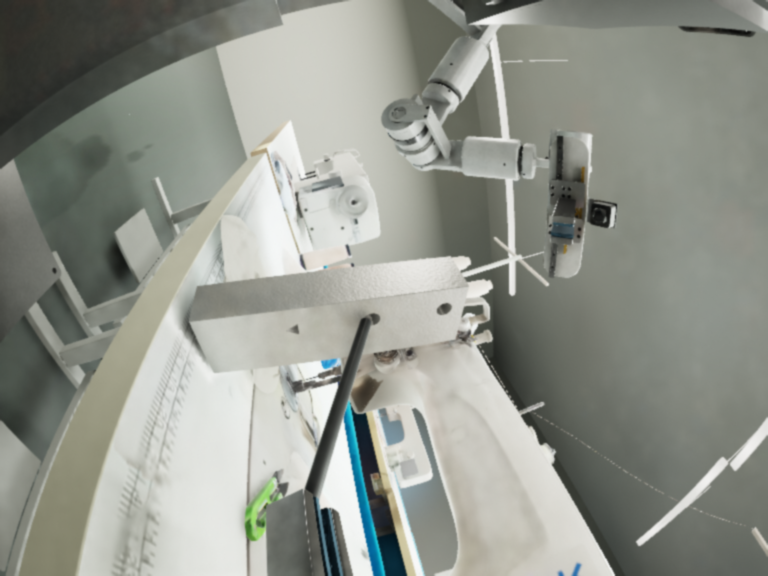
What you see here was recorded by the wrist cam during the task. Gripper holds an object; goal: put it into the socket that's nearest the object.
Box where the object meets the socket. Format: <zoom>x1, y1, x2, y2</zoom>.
<zoom>310, 290, 410, 390</zoom>
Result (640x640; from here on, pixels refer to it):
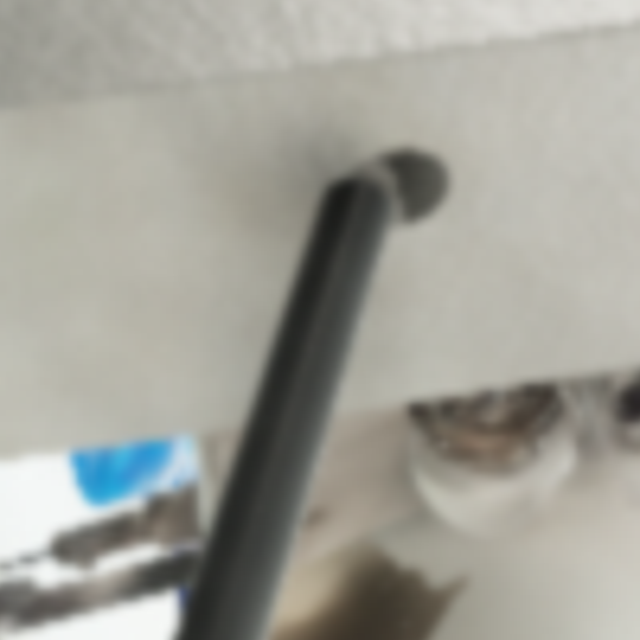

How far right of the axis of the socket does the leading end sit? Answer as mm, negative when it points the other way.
-3.9

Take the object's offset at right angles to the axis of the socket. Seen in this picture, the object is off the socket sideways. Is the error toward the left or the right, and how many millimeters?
Toward the left, 3.9 mm

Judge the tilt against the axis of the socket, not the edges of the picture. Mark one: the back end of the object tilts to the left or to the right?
left

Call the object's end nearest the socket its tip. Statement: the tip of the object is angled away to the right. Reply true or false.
true

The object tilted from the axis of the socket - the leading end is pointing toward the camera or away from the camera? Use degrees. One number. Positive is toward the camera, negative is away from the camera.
-11

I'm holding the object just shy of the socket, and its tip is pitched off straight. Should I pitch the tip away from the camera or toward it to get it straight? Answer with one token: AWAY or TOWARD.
TOWARD

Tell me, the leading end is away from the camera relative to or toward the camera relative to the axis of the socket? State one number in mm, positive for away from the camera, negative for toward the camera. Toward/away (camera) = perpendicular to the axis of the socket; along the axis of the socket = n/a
-1.6

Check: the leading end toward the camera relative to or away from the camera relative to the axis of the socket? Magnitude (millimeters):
toward, 1.6 mm

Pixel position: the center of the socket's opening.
(395, 189)

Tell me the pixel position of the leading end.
(357, 206)

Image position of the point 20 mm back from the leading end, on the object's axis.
(311, 349)

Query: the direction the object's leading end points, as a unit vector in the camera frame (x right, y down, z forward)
[0.16, -0.56, 0.81]

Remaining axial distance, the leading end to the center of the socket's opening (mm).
2.3 mm

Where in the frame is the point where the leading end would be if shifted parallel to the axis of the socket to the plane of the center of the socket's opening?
(352, 189)

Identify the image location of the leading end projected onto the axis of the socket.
(400, 206)
